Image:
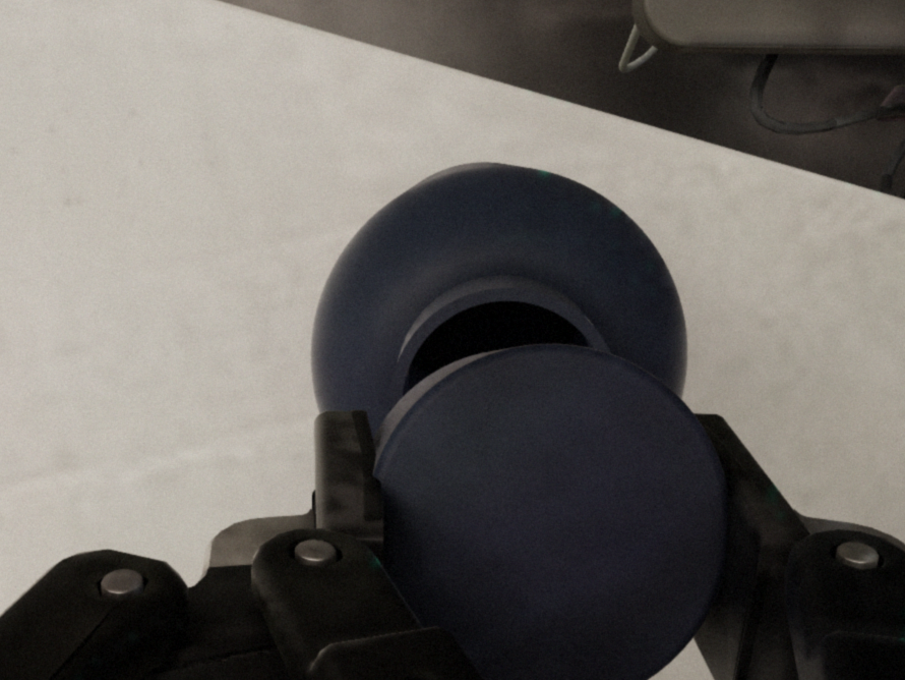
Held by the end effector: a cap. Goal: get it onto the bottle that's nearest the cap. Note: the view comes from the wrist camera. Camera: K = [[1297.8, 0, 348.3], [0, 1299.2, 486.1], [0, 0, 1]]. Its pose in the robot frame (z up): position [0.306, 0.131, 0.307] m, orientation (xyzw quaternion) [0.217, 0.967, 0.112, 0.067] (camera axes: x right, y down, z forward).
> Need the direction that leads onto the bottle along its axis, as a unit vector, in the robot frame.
[0.00, 0.00, -1.00]
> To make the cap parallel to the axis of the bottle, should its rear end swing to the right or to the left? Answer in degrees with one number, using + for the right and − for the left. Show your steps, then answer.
Leading end at (513, 506)
20 mm back along its center line: (538, 522)
If it were straight, that would be at (519, 550)
The difference has a component of 17.7 px to the right
At about 8.38 px/mm, that's 17.7 / 8.38 = 2.1 mm
Its rear end leans asin(2.1 / 20) = 6° that way, so its leading end points to the left
Answer: -6
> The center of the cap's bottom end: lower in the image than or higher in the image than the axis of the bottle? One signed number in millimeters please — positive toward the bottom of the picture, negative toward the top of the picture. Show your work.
Leading end at (513, 506), bottle at (504, 404)
Gap along the axis ≈ 31.9 mm
Pushed straight on, it lands at (504, 454)
Its miss has a component of 50.2 px toward the bottom of the picture
Scale that way ≈ 6.2 px/mm
Offset = 50.2 / 6.2 = 8.1 mm
Answer: 8.1
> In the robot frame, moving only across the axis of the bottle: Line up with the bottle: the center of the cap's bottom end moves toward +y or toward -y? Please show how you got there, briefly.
Move to the right ≈ -0.2 mm, along [-0.90, 0.44, 0.00]
Move toward the bottom of the picture ≈ -8.1 mm, along [0.44, 0.90, 0.00]
y: -0.2 × 0.44 + -8.1 × 0.9 = -7.4 mm
Answer: -y
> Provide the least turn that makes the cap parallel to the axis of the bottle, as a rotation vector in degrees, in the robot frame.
[-6, 10, 0]
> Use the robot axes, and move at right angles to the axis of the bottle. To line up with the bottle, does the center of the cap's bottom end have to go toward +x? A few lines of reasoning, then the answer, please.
Move to the right ≈ -0.2 mm, along [-0.90, 0.44, 0.00]
Move toward the bottom of the picture ≈ -8.1 mm, along [0.44, 0.90, 0.00]
x: -0.2 × -0.9 + -8.1 × 0.44 = -3.4 mm
Answer: No
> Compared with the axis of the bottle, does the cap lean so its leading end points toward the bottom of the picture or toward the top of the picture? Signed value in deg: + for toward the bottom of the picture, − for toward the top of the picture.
10
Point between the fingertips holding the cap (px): (512, 472)
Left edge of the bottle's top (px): (388, 402)
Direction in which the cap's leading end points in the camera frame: [-0.03, -0.08, 1.00]
